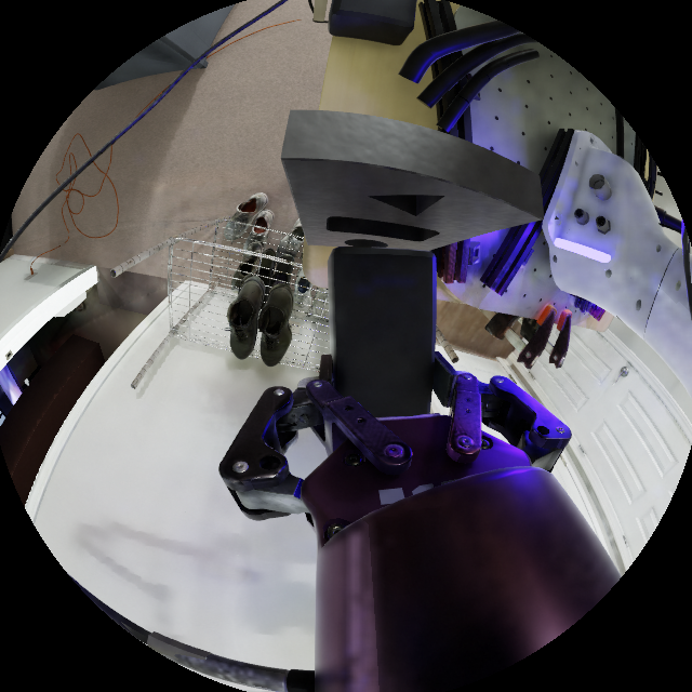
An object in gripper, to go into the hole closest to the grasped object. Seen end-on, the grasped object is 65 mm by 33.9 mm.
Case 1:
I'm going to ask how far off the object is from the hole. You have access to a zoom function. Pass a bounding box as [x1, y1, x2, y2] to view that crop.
[190, 150, 540, 500]
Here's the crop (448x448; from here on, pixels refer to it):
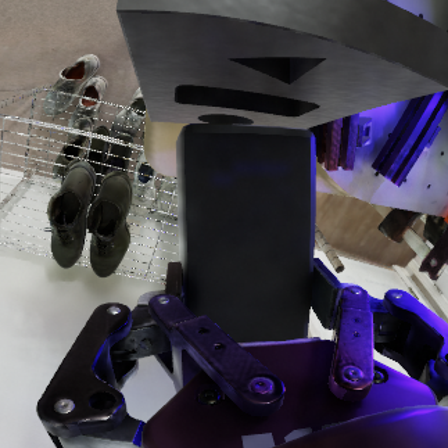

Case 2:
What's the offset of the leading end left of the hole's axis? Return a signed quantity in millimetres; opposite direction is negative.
0

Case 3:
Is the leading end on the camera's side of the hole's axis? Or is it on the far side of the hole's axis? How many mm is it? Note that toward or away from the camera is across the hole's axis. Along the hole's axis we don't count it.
Unclear from this view: somewhere between 2 mm to the far side and 14 mm to the far side. A closer look or another angle would help.

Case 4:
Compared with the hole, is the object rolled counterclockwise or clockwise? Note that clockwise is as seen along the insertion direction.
clockwise

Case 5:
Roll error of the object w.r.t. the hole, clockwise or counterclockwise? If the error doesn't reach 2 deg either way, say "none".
clockwise

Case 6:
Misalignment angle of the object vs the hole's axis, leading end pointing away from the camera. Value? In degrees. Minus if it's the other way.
0

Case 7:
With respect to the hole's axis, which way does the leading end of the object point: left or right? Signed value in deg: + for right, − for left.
-5

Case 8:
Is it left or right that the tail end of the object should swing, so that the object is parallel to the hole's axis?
left

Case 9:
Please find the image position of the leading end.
[243, 129]

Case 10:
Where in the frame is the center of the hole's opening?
[244, 101]

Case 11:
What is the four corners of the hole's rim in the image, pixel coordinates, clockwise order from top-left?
[175, 83], [324, 105], [294, 118], [174, 103]

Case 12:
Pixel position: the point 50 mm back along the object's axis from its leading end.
[245, 229]

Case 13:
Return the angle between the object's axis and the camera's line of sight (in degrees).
80 deg

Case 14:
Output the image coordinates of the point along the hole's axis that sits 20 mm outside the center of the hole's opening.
[242, 141]

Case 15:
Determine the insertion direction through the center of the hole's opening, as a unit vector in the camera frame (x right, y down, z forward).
[0.07, -0.97, -0.22]

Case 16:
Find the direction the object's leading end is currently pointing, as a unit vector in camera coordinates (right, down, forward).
[-0.02, -0.98, -0.20]

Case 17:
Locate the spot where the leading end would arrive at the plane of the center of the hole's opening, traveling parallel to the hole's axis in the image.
[245, 103]

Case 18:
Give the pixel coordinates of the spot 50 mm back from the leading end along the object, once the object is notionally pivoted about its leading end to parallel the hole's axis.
[235, 228]

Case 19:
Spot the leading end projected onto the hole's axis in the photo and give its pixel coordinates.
[243, 127]

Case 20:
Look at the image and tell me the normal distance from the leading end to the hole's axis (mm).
3 mm
